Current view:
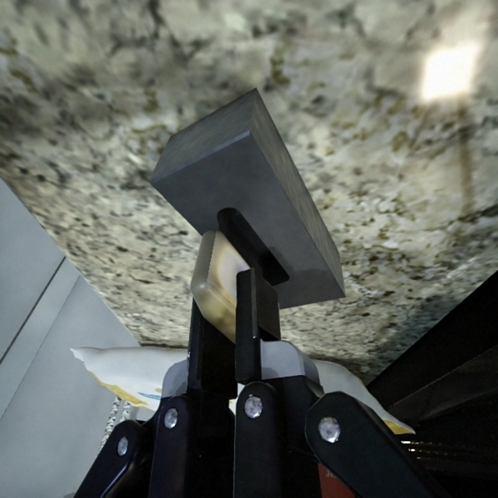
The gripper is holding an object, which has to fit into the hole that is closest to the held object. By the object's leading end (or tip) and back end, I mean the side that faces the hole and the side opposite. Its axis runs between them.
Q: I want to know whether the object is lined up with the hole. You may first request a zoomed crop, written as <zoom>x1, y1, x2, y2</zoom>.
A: <zoom>120, 190, 320, 390</zoom>
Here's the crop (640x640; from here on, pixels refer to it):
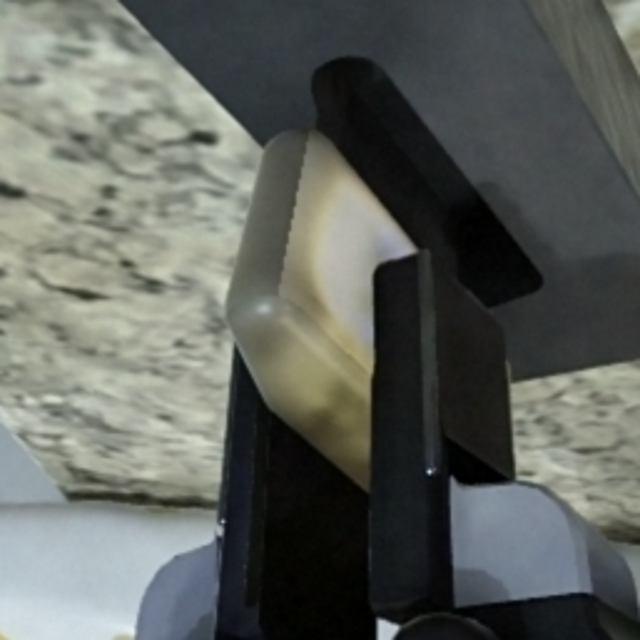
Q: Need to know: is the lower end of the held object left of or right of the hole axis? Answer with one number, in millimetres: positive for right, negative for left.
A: -4
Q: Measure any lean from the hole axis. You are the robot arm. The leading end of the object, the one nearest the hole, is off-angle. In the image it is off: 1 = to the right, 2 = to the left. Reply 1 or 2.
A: 2
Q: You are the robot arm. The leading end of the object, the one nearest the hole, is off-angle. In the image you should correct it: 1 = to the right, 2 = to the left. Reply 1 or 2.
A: 1
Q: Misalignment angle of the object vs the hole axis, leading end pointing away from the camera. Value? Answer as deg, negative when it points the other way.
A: 7
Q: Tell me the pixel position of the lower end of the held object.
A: (384, 270)
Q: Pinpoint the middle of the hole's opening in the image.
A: (423, 203)
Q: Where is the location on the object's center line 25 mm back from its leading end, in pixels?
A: (370, 437)
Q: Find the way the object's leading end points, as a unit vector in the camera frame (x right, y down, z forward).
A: [0.04, -0.69, 0.72]
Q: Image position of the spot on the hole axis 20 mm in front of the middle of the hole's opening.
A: (411, 326)
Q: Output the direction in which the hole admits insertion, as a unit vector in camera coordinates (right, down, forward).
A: [0.08, -0.77, 0.63]
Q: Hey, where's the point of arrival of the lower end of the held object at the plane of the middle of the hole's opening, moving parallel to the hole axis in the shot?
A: (392, 202)
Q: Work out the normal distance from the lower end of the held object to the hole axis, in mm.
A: 4 mm
